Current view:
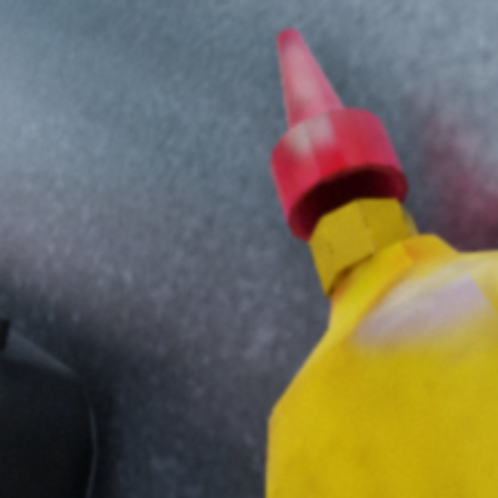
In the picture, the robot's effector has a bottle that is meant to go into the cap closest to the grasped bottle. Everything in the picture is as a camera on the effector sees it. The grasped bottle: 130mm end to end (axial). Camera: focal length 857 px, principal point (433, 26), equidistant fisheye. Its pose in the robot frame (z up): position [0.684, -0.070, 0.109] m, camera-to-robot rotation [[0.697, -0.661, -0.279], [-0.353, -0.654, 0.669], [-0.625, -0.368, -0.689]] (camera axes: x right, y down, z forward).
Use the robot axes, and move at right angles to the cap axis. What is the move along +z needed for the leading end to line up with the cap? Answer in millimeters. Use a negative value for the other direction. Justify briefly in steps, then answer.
Move right ≈ -0.4 mm, along [0.82, -0.01, -0.57]
Move to the far side ≈ 2.0 mm, along [-0.57, 0.02, -0.82]
z: -0.4 × -0.57 + 2.0 × -0.82 = -1.4 mm
So: -1.4

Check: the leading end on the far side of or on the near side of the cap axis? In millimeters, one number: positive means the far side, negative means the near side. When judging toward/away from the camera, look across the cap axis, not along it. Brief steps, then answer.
Leading end at (360, 229), cap at (348, 204)
Gap along the axis ≈ 5.9 mm
Pushed straight in, it lands at (348, 197)
Its miss has a component of 7.2 px to the near side
Scale that way ≈ 3.61 px/mm
Offset = 7.2 / 3.61 = 2.0 mm
So: -2.0

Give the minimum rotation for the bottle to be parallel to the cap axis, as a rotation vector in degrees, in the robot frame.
[2, 0, 0]

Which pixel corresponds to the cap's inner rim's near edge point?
(337, 174)

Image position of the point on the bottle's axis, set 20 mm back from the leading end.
(403, 348)

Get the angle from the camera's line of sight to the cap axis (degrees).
58

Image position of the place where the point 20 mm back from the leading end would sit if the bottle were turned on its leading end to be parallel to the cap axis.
(405, 348)
